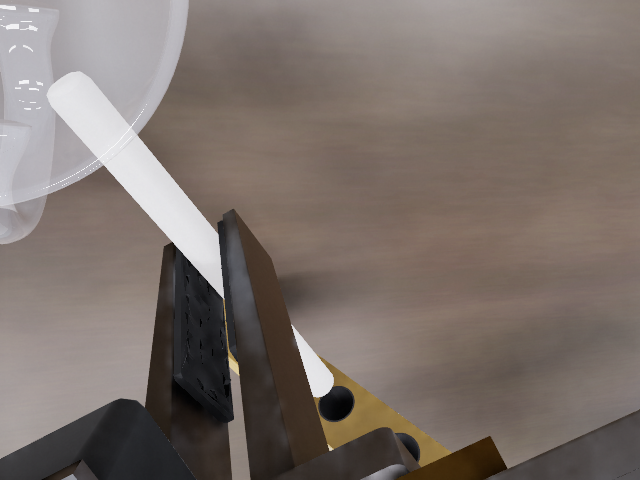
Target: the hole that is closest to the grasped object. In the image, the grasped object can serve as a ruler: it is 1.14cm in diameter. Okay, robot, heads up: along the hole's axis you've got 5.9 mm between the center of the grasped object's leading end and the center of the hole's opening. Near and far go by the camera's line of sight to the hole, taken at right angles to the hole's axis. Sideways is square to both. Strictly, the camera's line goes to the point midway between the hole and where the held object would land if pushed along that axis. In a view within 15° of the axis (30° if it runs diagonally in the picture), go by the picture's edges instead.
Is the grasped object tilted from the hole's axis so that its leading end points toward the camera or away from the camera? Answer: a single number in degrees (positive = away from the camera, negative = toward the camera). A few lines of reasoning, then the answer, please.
Leading end at (321, 384)
50 mm back along its center line: (254, 306)
If it were straight, that would be at (269, 309)
The difference has a component of 12.9 px away from the camera
At about 2.26 px/mm, that's 12.9 / 2.26 = 5.7 mm
Its rear end leans asin(5.7 / 50) = 7° that way, so its leading end points toward the camera
So: -7
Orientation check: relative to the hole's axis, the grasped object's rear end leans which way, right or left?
Left
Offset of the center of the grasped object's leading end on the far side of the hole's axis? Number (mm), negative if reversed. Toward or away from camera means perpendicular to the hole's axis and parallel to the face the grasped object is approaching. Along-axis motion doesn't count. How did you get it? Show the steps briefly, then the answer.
Leading end at (321, 384), hole at (336, 403)
Gap along the axis ≈ 5.9 mm
Pushed straight in, it lands at (325, 391)
Its miss has a component of 15.7 px away from the camera
Scale that way ≈ 2.28 px/mm
Offset = 15.7 / 2.28 = 6.9 mm
So: 6.9
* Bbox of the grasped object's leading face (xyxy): [307, 371, 334, 398]
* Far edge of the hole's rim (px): (327, 391)
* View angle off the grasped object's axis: 41°
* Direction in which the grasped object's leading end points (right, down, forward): [0.43, 0.67, 0.60]
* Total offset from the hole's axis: 6.9 mm
